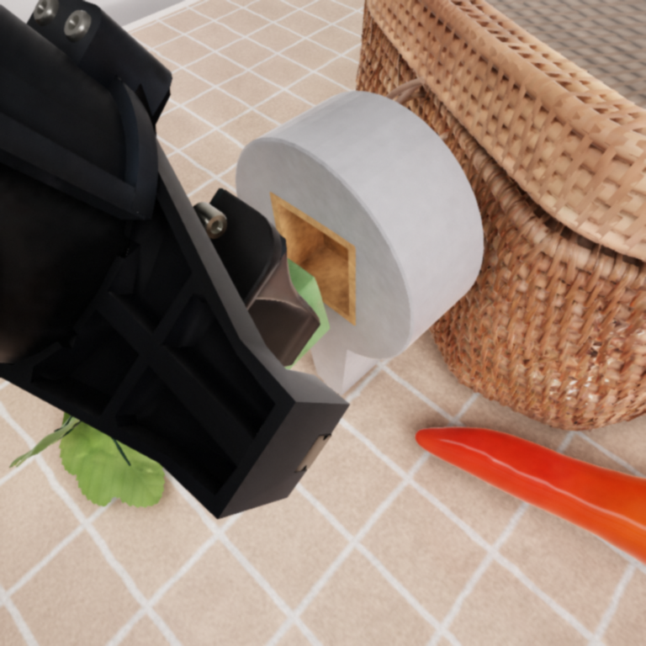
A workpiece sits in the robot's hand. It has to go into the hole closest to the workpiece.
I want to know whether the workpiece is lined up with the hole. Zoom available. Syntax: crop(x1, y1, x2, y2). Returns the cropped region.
crop(220, 160, 420, 360)
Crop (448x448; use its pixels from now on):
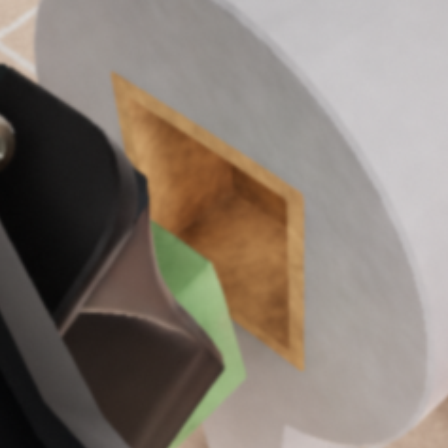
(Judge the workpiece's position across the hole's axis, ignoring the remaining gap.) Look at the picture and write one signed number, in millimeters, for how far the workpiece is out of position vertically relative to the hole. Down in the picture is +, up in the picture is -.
+1.0 mm
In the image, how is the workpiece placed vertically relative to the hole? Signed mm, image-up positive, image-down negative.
-1.0 mm
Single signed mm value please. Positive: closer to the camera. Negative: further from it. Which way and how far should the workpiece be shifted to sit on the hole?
2.0
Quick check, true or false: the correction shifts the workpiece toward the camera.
True
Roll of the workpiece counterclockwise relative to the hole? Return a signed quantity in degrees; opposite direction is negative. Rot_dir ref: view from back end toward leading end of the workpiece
0
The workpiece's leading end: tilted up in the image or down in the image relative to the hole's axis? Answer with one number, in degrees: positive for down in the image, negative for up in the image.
-7
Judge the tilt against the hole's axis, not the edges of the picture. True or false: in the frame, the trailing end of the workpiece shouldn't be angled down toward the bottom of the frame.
True
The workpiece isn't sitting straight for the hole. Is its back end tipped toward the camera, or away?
Away
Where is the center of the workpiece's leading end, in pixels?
[162, 270]
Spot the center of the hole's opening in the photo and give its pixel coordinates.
[211, 227]
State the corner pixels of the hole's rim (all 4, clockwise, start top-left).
[125, 93], [286, 198], [291, 352], [153, 249]
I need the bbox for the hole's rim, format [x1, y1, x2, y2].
[125, 93, 291, 352]
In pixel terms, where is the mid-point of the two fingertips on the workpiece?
[118, 341]
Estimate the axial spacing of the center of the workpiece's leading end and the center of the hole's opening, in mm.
10.9 mm
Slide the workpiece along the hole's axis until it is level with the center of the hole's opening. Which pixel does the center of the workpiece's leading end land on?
[210, 235]
